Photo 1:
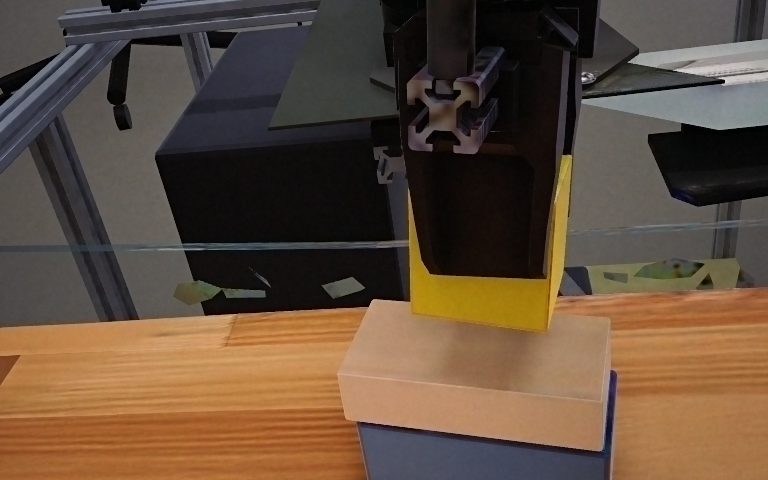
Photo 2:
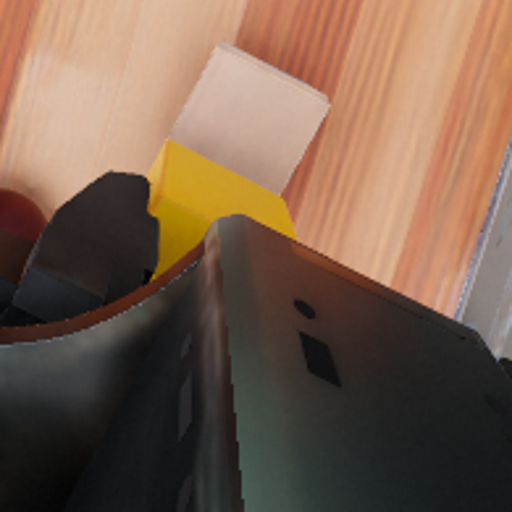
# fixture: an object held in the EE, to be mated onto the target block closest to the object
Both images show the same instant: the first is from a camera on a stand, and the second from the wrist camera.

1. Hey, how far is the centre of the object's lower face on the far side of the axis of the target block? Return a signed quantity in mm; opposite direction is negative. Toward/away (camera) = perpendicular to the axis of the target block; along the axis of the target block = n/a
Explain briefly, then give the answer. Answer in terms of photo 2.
Photo 2: leading end at x=193, y=226, target block at x=211, y=188
Photo 1: leading end at x=489, y=294, target block at x=474, y=344
Let g be the gap along the axis, d the offset away from photo 2's camera, and s the offset to the right in photo 2
s ≈ -1.0 mm
In photo 2 it looks 8.4 mm out along the axis: 0.27 g + 0.96 d + 0.01 s = 8.4
In photo 1 it looks 10.7 mm out along the axis: 0.76 g - 0.06 d + 0.65 s = 10.7
Solving: g = 15.3 mm, d = 4.5 mm
=> 4.5

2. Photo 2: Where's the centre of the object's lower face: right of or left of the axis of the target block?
Left

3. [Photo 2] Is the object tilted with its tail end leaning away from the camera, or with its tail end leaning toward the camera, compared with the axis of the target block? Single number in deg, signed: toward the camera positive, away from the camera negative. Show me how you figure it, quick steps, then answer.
Leading end at x=193, y=226
10 mm back along its center line: x=193, y=248
If it were straight, that would be at x=187, y=242
The difference has a component of 4.3 px away from the camera
At about 5.01 px/mm, that's 4.3 / 5.01 = 0.9 mm
Its tail end leans asin(0.9 / 10) = 5° that way, so its leading end points toward the camera
=> -5

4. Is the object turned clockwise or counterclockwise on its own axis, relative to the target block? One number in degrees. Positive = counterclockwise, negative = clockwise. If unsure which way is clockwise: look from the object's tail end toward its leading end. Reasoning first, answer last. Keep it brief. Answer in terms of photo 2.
Across its leading end, its midline runs from x=134, y=195 to x=251, y=256
Matched to the target block, that would run from x=134, y=196 to x=252, y=255
So it's rolled about 1° clockwise
=> -1

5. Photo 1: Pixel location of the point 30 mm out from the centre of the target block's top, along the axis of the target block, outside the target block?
x=465, y=238

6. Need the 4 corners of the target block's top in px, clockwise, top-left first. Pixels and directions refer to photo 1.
x=371, y=297, x=611, y=315, x=603, y=402, x=334, y=373

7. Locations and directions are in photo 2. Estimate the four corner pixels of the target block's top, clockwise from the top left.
x=216, y=43, x=331, y=104, x=205, y=332, x=97, y=267

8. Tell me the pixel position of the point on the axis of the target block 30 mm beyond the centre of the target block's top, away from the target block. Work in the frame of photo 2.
x=197, y=230

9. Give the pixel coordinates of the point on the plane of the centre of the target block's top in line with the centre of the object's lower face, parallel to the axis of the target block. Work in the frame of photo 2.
x=200, y=205

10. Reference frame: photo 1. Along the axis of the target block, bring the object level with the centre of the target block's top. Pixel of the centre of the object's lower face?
x=493, y=346
